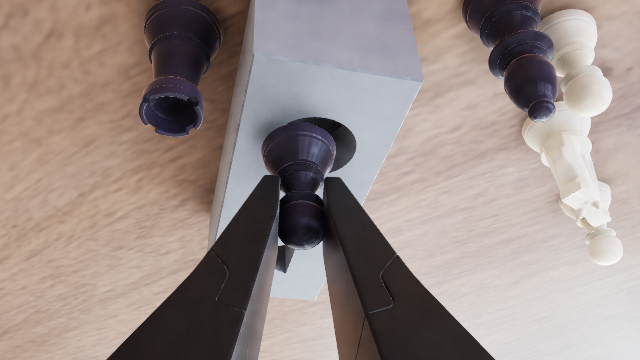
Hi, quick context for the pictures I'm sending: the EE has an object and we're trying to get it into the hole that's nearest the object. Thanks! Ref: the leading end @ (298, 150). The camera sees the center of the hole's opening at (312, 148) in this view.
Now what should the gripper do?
Swing the object's tail end 4° to the far side, pivoting on its leading end. Shift the object 3.9 mm right and 3.4 mm to the far side. Then guide it straight in.
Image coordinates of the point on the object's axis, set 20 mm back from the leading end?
(300, 207)
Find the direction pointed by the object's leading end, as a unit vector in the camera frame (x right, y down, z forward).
[-0.05, -0.73, 0.68]
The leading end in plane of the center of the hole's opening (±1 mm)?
No
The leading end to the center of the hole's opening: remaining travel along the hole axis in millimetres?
3.7 mm
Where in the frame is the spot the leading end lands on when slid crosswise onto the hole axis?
(313, 158)
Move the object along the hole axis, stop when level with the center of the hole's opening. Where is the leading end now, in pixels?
(298, 140)
